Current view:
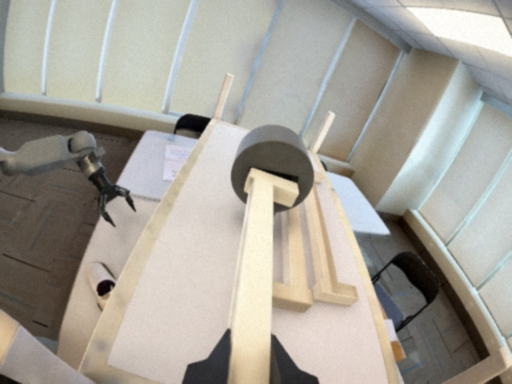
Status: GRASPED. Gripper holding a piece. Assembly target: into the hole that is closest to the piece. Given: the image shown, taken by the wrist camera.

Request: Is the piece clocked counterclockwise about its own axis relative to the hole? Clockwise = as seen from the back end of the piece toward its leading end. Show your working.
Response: Across its leading end, its midline runs from (248, 174) to (294, 190)
Matched to the hole, that would run from (247, 177) to (295, 187)
So it's rolled about 8° clockwise
So: no
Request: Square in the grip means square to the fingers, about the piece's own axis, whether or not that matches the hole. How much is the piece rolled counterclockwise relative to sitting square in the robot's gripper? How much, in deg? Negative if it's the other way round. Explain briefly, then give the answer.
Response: Across its leading end, its midline runs from (248, 174) to (294, 190)
Square in the fingers, that would run from (247, 178) to (295, 186)
So it's rolled about 11° clockwise
So: -11
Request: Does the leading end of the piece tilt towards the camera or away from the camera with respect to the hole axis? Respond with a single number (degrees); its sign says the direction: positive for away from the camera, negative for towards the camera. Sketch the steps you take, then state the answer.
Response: Leading end at (271, 182)
50 mm back along its center line: (270, 220)
If it were straight, that would be at (272, 220)
The difference has a component of 0.2 px towards the camera
At about 1.12 px/mm, that's 0.2 / 1.12 = 0.2 mm
Its back end leans asin(0.2 / 50) = 0° that way
So: 0
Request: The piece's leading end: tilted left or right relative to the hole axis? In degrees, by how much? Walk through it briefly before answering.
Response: Leading end at (271, 182)
50 mm back along its center line: (270, 220)
If it were straight, that would be at (272, 220)
The difference has a component of 1.3 px left
At about 1.46 px/mm, that's 1.3 / 1.46 = 0.9 mm
Its back end leans asin(0.9 / 50) = 1° that way, so its leading end points right
So: right, 1°
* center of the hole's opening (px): (272, 179)
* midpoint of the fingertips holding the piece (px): (249, 331)
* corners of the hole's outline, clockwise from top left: (249, 166), (299, 176), (294, 192), (246, 183)
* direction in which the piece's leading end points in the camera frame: [0.07, -0.55, 0.84]
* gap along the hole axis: 0.7 mm
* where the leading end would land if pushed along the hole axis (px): (271, 182)
